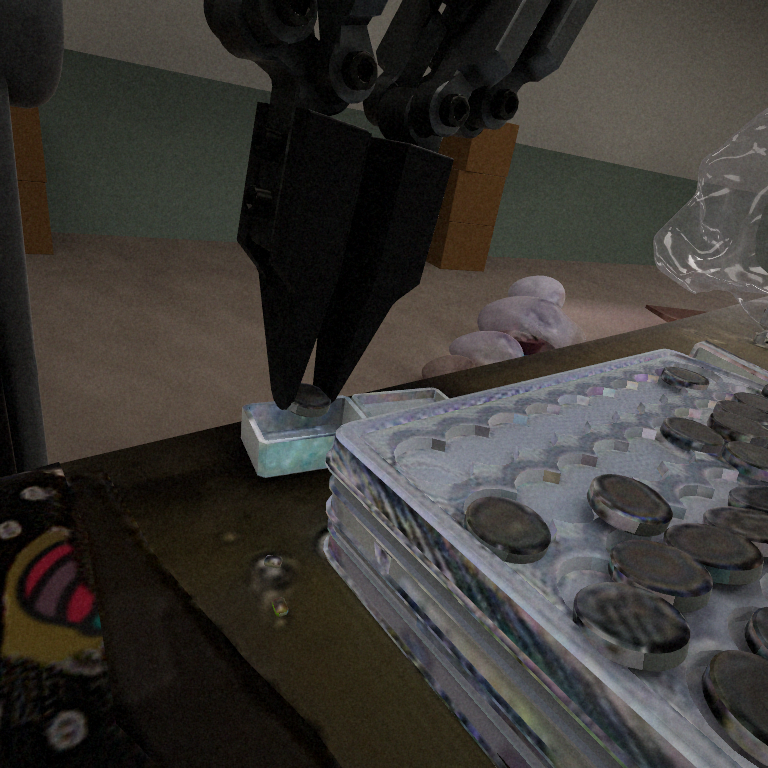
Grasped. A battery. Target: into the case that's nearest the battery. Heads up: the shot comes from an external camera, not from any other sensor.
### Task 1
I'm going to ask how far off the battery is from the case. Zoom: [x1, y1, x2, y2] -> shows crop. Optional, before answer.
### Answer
[170, 340, 390, 560]
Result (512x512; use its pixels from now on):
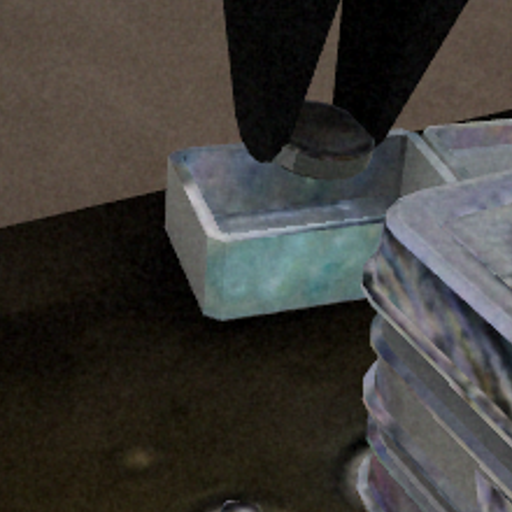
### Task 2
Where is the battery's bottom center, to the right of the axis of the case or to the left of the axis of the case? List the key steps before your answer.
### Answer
Bottom at (312, 153), case at (323, 179)
Gap along the axis ≈ 1.9 mm
Pushed straight in, it lands at (310, 169)
Its miss has a component of 13.7 px to the left
Scale that way ≈ 10.06 px/mm
Offset = 13.7 / 10.06 = 1.4 mm
Answer: Left
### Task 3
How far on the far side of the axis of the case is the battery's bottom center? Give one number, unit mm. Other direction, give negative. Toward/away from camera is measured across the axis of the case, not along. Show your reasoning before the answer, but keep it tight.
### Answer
Bottom at (312, 153), case at (323, 179)
Gap along the axis ≈ 1.9 mm
Pushed straight in, it lands at (310, 169)
Its miss has a component of 8.8 px further from the camera
Scale that way ≈ 4.88 px/mm
Offset = 8.8 / 4.88 = 1.8 mm
Answer: 1.8
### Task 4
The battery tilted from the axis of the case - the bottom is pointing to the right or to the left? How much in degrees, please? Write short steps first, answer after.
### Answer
Bottom at (312, 153)
10 mm back along its center line: (336, 66)
If it were straight, that would be at (321, 62)
The difference has a component of 15.1 px to the right
At about 10.43 px/mm, that's 15.1 / 10.43 = 1.4 mm
Its back end leans asin(1.4 / 10) = 8° that way, so its bottom points to the left
Answer: Left, 8°
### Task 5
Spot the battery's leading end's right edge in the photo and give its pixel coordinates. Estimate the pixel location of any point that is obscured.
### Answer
(368, 165)
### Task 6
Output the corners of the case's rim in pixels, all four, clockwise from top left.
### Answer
(180, 154), (406, 134), (467, 205), (221, 235)
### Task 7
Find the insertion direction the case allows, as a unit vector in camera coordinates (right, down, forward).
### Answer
[-0.15, 0.90, 0.42]
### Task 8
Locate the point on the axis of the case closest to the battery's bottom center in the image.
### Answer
(325, 163)
